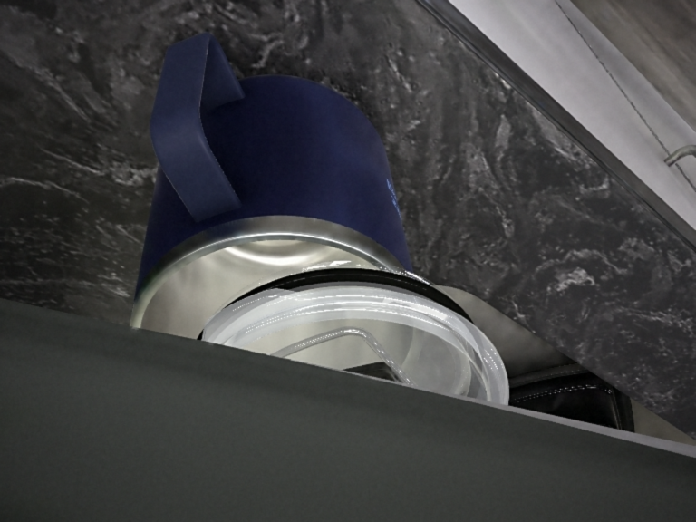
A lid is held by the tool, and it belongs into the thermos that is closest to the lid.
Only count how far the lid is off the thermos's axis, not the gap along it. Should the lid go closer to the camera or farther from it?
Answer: Farther
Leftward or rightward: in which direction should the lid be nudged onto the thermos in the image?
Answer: Leftward
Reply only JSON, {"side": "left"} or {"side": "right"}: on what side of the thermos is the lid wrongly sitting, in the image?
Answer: {"side": "right"}
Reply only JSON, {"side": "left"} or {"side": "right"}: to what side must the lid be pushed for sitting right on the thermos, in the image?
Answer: {"side": "left"}
